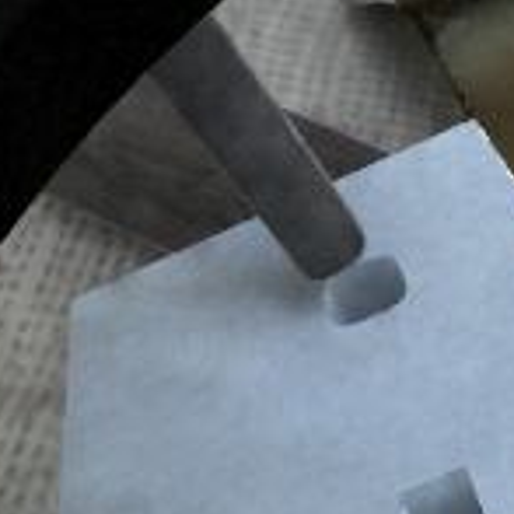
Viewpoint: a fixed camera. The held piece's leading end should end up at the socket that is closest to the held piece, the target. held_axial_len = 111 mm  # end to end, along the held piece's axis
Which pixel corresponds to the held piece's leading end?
(339, 257)
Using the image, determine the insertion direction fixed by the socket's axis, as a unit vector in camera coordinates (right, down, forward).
[0.32, 0.62, 0.72]
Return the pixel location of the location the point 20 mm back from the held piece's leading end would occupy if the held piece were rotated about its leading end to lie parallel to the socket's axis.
(247, 77)
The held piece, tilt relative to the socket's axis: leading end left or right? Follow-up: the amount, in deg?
right, 9°
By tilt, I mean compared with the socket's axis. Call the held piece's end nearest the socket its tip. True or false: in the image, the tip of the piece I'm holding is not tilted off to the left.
True
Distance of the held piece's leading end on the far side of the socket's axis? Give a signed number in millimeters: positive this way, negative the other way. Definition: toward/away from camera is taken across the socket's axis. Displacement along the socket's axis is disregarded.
1.7
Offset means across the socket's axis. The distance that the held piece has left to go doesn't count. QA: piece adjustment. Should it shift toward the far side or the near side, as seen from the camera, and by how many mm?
Near side, 1.7 mm
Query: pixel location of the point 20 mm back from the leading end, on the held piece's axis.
(209, 82)
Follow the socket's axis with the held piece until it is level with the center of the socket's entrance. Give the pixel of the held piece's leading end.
(352, 284)
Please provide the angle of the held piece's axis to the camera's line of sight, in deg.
66°
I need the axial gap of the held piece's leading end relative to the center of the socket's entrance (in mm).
3.7 mm
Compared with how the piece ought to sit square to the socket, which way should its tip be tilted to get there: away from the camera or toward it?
Away from the camera
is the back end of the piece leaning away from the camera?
yes
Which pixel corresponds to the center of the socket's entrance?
(364, 290)
